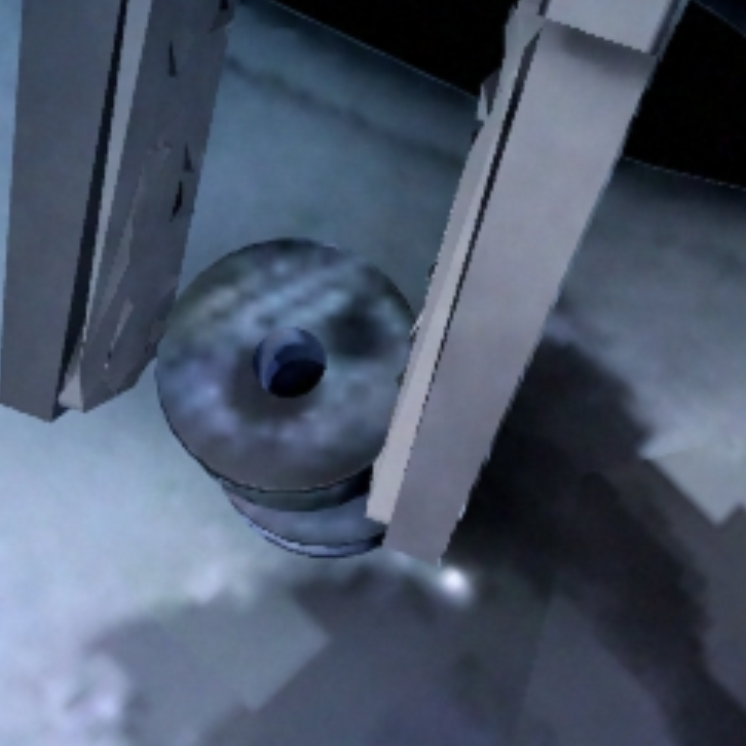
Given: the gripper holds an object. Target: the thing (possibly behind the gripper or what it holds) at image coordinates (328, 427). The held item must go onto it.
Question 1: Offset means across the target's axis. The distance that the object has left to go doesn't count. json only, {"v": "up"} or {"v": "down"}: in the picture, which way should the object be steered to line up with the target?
{"v": "down"}

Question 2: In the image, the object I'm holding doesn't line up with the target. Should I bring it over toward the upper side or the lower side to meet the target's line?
lower

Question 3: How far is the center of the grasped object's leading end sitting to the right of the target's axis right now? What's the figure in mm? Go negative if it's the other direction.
-2

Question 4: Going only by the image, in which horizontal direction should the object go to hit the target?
Rightward

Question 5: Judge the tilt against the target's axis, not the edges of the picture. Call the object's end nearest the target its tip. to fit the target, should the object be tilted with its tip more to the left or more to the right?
left

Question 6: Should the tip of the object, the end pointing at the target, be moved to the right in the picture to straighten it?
No

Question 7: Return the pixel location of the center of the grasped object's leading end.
(302, 391)

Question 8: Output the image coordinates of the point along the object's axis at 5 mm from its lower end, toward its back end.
(295, 375)

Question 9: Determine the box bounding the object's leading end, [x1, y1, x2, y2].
[178, 274, 425, 512]

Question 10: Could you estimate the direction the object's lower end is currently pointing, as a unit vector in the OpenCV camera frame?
[-0.04, 0.22, 0.98]

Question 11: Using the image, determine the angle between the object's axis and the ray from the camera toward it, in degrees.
16.6°

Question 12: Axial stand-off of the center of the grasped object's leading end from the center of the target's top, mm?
Hard to tell from nearly end-on: about 1 to 14 mm. A look from the side would settle it.

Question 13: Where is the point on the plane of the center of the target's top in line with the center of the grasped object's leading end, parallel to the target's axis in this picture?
(304, 401)

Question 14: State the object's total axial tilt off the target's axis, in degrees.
4.0°
